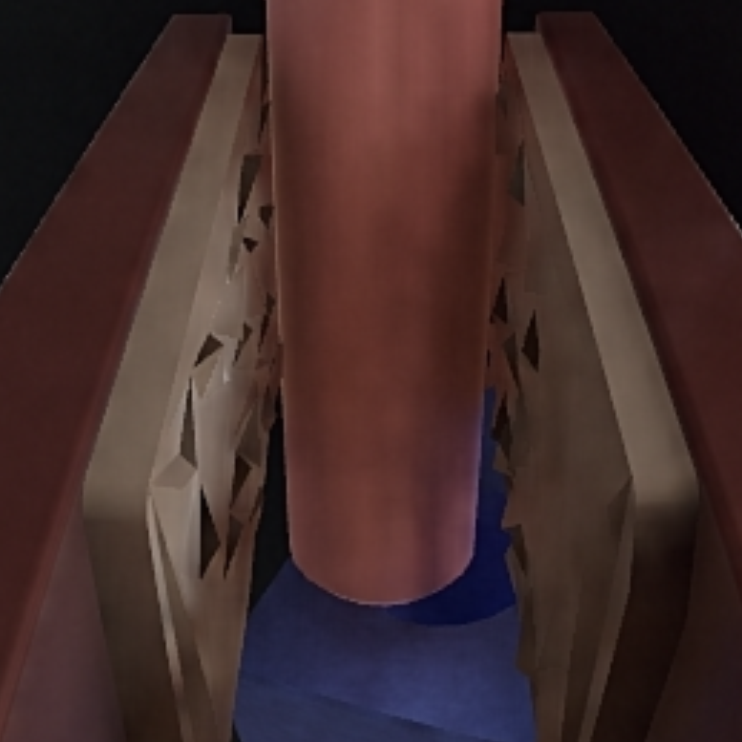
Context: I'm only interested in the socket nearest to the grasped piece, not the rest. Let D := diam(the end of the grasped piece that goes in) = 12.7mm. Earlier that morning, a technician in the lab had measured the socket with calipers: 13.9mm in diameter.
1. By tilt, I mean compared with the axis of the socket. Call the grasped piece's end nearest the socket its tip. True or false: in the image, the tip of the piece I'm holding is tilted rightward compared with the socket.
False
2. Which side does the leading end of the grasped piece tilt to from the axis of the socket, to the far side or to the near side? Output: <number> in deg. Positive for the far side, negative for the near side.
-6.0
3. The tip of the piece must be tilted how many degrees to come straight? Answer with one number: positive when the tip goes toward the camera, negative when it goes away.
-6.0°
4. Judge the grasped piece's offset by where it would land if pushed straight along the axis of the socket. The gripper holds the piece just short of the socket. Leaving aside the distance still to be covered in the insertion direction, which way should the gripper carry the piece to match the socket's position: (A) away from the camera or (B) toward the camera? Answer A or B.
A
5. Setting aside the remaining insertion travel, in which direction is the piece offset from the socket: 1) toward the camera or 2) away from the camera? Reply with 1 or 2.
1
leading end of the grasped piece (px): [382, 558]
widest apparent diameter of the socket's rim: 196 px
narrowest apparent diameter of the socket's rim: 138 px
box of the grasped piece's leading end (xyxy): [291, 504, 473, 618]
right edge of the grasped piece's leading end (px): [472, 552]
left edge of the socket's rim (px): [352, 568]
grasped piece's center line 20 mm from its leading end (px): [384, 306]
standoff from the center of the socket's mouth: 3 mm
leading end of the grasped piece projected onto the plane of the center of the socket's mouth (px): [386, 582]
